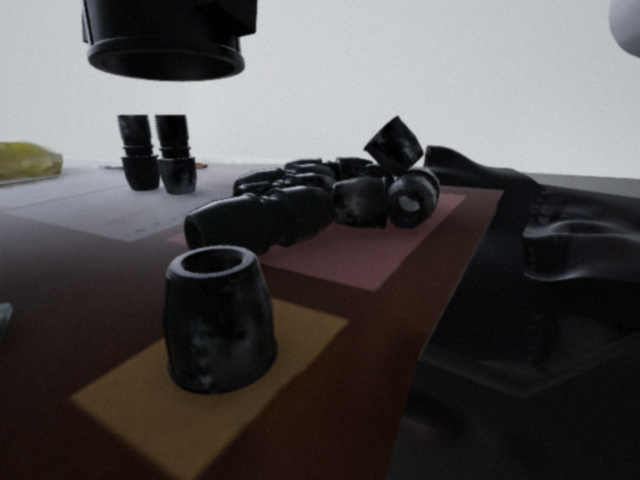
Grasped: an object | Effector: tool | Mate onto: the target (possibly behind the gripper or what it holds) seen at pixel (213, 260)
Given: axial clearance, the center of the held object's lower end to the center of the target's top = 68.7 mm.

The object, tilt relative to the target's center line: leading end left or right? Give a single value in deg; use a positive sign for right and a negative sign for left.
0
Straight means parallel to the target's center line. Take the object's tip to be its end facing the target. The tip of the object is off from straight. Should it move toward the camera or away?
away
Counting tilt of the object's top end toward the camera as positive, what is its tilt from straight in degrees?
-6°
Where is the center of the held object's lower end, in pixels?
(172, 68)
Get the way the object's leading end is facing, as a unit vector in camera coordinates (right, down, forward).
[0.04, 0.97, 0.25]
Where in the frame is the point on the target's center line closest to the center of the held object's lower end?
(190, 68)
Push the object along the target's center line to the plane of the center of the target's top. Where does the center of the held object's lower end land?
(199, 261)
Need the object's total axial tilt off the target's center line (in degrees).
6°
